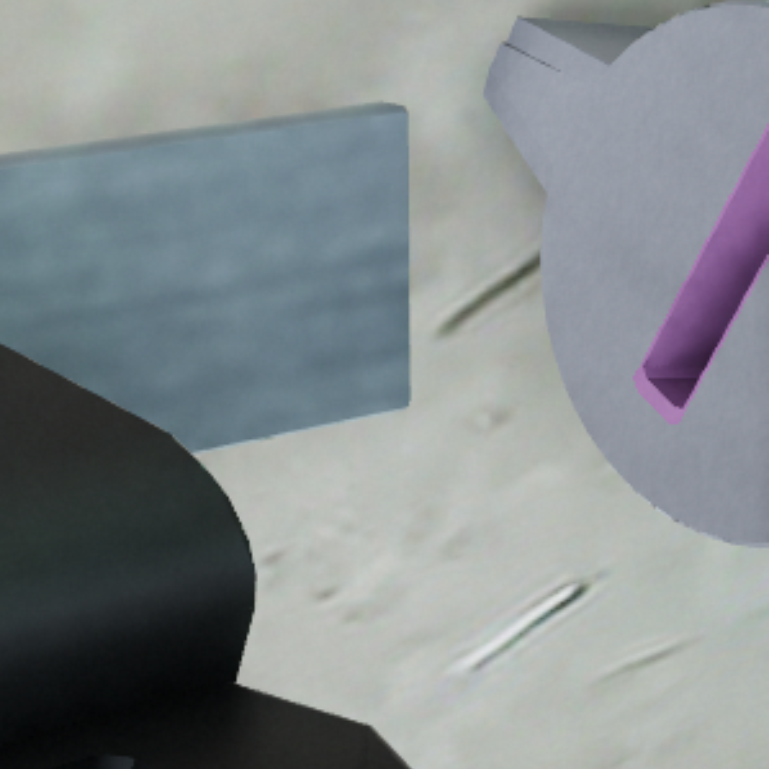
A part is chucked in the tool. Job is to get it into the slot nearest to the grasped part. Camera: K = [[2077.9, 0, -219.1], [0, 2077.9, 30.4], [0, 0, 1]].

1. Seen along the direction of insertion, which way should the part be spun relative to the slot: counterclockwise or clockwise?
It should be spun clockwise.
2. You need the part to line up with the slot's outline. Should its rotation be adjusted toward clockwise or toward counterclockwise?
It should be adjusted toward clockwise.
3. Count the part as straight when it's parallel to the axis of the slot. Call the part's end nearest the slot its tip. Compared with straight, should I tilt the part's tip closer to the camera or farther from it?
Closer to the camera.
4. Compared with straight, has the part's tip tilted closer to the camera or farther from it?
Farther from the camera.
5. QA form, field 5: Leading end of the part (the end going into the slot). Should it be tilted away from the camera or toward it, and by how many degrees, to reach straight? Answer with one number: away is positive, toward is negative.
-2°
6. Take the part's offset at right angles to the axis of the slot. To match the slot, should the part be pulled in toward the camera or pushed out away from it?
Pushed out
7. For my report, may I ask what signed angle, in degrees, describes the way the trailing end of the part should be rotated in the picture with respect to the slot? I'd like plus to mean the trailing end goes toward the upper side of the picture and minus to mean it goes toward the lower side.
+9°
